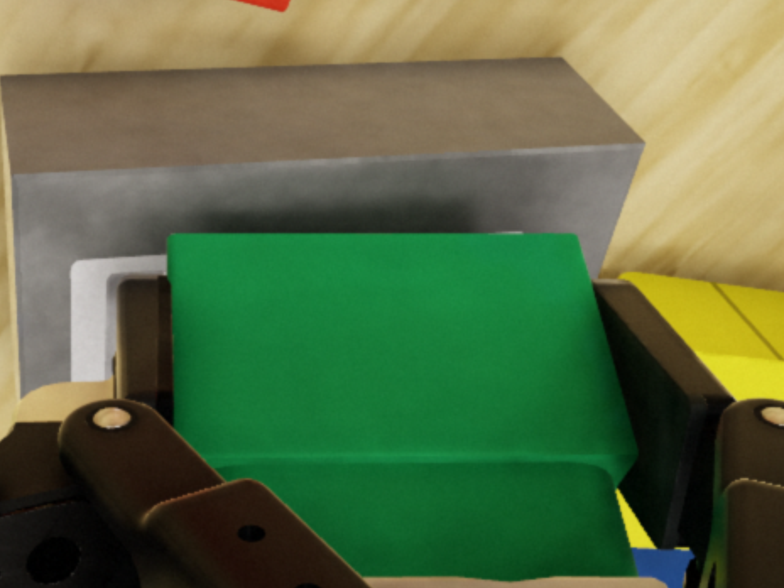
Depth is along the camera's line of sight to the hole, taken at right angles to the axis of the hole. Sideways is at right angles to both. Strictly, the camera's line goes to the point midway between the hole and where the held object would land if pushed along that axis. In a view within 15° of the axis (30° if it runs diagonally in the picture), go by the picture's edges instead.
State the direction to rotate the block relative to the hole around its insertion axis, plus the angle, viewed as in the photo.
clockwise, 4°

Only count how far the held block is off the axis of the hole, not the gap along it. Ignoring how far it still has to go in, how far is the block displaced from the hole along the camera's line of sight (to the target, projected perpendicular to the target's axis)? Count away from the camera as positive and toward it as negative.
-15.0 mm

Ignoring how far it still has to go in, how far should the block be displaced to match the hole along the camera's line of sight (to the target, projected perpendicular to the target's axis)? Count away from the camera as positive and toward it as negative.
+15.0 mm

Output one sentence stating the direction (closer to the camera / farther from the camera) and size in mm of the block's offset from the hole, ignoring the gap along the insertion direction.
The block is 15.0 mm closer to the camera.

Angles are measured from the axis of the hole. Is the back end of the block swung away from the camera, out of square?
Yes

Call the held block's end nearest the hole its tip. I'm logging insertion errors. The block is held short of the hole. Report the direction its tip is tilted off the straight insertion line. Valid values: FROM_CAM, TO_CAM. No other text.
TO_CAM

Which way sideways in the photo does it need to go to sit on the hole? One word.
left

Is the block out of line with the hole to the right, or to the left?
right

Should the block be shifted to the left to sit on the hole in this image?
Yes

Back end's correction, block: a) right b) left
a
